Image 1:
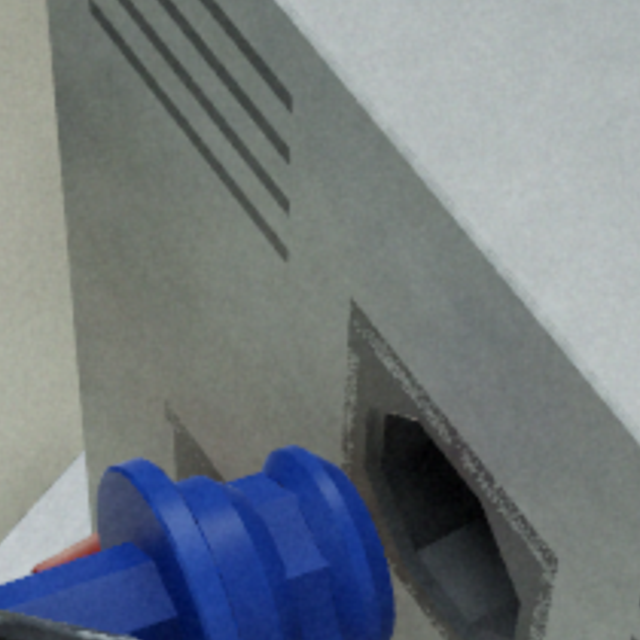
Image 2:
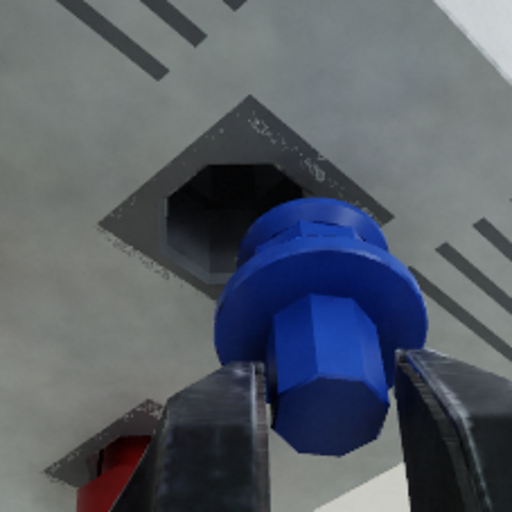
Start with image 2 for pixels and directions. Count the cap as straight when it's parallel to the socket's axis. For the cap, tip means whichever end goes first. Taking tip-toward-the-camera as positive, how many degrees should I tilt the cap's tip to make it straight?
9 degrees
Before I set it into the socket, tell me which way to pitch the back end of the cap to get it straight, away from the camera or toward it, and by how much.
Away from the camera by 9°
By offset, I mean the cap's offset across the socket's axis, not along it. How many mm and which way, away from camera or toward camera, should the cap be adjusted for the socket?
3.6 mm away from the camera.
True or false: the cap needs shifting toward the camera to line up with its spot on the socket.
False
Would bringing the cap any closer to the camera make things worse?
Yes
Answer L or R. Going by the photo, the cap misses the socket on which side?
R
